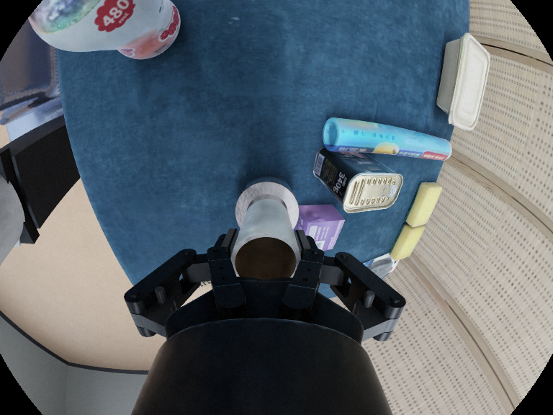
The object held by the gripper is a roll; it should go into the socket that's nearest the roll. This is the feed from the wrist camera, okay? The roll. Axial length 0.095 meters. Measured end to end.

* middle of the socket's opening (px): (267, 213)
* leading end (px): (266, 219)
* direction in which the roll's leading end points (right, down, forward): [-0.03, -0.26, 0.97]
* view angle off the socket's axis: 17°
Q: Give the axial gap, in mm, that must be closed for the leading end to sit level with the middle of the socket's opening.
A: Unclear at this size: roughly 26 to 53 mm. A closer look would settle it.
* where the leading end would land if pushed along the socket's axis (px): (267, 210)
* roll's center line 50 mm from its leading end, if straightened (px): (266, 238)
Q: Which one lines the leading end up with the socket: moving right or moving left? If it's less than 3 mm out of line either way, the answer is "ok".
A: ok
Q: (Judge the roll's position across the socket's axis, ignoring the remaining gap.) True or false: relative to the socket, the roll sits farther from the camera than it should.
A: False
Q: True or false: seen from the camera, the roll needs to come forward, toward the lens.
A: False
